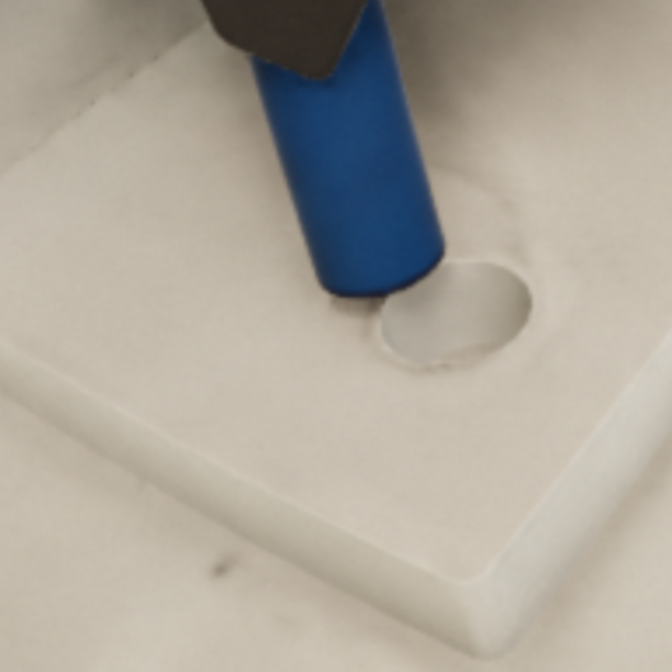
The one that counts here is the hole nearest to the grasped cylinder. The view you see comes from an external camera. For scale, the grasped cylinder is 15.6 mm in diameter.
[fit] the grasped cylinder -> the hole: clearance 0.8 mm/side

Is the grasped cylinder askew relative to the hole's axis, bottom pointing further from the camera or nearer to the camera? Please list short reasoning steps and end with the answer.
If it were straight, the grasped cylinder would be seen about 52° from end-on
It's seen about 61° from end-on
Its tail end leans 61 - 52 = 9° further from the camera, so its bottom points nearer to the camera
So: Nearer
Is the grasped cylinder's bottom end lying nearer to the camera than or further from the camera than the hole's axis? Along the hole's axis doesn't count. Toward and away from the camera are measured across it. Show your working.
Bottom at (382, 263), hole at (455, 309)
Gap along the axis ≈ 2.5 mm
Pushed straight in, it lands at (386, 279)
Its miss has a component of 46.2 px further from the camera
Scale that way ≈ 5.61 px/mm
Offset = 46.2 / 5.61 = 8.2 mm
So: Further
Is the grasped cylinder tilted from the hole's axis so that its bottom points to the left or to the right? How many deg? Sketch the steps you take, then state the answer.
Bottom at (382, 263)
20 mm back along its center line: (337, 108)
If it were straight, that would be at (344, 120)
The difference has a component of 5.4 px to the left
At about 9.22 px/mm, that's 5.4 / 9.22 = 0.6 mm
Its tail end leans asin(0.6 / 20) = 2° that way, so its bottom points to the right
So: Right, 2°
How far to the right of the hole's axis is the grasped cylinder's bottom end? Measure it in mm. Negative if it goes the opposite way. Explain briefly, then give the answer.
Bottom at (382, 263), hole at (455, 309)
Gap along the axis ≈ 2.5 mm
Pushed straight in, it lands at (386, 279)
Its miss has a component of 58.7 px to the left
Scale that way ≈ 8.68 px/mm
Offset = 58.7 / 8.68 = 6.8 mm
So: -6.8
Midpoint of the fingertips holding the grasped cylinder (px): (278, 28)
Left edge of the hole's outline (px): (380, 329)
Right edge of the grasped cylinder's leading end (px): (446, 245)
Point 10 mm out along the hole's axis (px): (438, 241)
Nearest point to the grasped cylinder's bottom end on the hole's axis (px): (451, 293)
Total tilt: 9°
